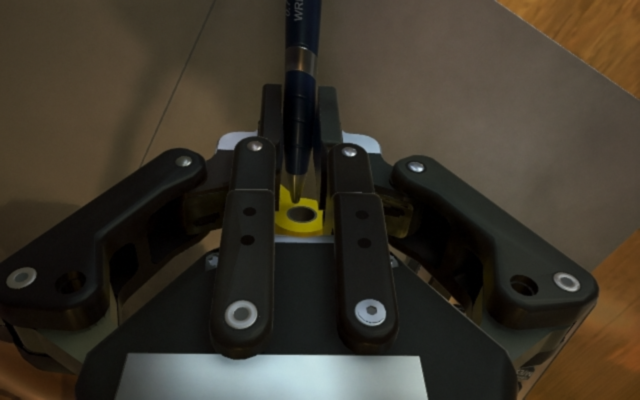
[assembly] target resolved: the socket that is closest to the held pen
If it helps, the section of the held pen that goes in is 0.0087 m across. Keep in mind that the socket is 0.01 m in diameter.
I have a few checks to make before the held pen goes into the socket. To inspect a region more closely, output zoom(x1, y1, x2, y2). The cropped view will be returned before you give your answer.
zoom(230, 130, 350, 250)
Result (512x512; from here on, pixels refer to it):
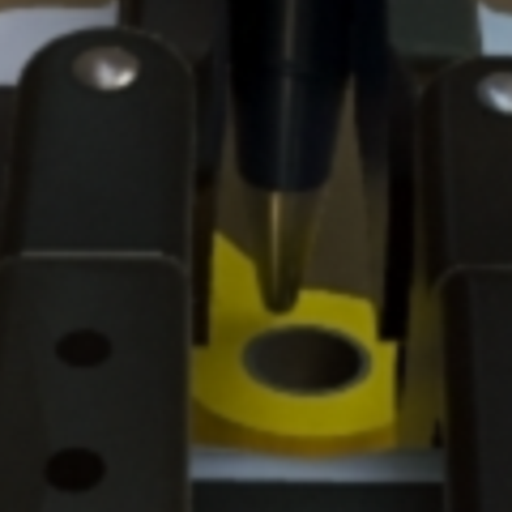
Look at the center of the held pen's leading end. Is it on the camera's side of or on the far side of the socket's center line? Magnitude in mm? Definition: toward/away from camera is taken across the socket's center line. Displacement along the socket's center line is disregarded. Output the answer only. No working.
4 mm to the far side
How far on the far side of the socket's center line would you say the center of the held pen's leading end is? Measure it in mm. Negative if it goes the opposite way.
4
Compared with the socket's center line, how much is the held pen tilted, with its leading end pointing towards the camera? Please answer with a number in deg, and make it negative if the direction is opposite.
-4
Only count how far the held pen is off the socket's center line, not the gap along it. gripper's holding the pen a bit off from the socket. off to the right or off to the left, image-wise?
to the left
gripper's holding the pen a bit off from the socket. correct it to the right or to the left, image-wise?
to the right
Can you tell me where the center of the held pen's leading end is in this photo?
(278, 307)
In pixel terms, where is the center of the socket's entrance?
(307, 359)
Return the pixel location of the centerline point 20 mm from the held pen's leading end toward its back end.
(286, 118)
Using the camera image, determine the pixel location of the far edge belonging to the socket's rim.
(308, 329)
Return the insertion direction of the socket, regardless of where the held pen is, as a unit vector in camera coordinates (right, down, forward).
[-0.07, 0.85, 0.52]
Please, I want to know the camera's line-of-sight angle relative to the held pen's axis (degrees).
54
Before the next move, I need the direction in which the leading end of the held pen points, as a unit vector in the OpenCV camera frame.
[-0.06, 0.81, 0.59]
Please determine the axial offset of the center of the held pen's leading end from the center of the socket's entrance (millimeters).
3
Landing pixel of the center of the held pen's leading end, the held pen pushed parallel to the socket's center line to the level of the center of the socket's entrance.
(277, 334)
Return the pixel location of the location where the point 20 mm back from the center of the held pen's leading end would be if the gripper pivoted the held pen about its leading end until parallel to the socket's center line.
(288, 110)
